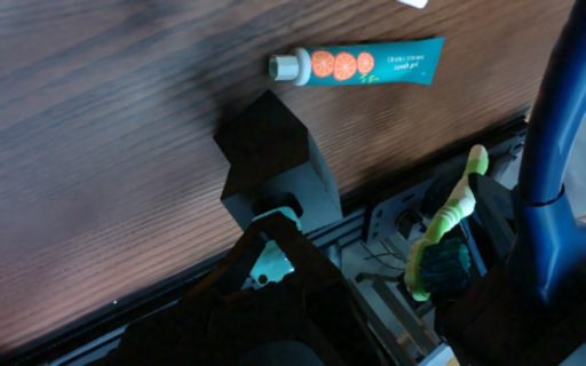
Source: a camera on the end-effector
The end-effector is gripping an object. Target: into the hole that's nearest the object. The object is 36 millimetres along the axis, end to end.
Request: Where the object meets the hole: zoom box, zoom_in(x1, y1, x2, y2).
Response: zoom_in(200, 150, 340, 290)
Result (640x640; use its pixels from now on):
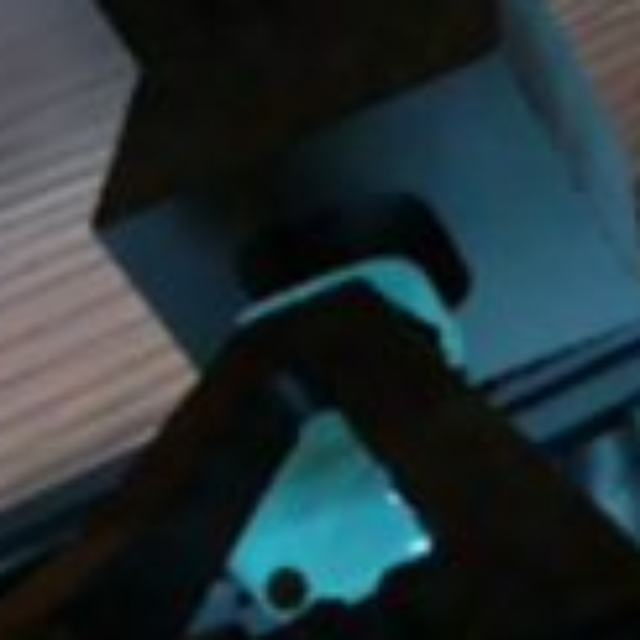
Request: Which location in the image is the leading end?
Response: (350, 322)
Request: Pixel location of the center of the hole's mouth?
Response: (356, 278)
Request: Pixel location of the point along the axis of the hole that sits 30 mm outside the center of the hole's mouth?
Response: (342, 461)
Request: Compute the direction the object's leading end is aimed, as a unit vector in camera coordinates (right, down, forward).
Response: [0.00, -0.52, 0.86]
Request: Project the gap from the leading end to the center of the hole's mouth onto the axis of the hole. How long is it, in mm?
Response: 2 mm
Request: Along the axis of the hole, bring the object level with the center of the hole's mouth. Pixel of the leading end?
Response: (351, 312)
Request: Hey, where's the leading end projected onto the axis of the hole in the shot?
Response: (355, 288)
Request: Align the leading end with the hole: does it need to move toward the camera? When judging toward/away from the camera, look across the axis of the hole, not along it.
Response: yes
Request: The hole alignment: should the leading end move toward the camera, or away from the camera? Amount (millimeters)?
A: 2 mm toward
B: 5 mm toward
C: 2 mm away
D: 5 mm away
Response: B
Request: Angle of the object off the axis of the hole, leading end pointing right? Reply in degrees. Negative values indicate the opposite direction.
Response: -1
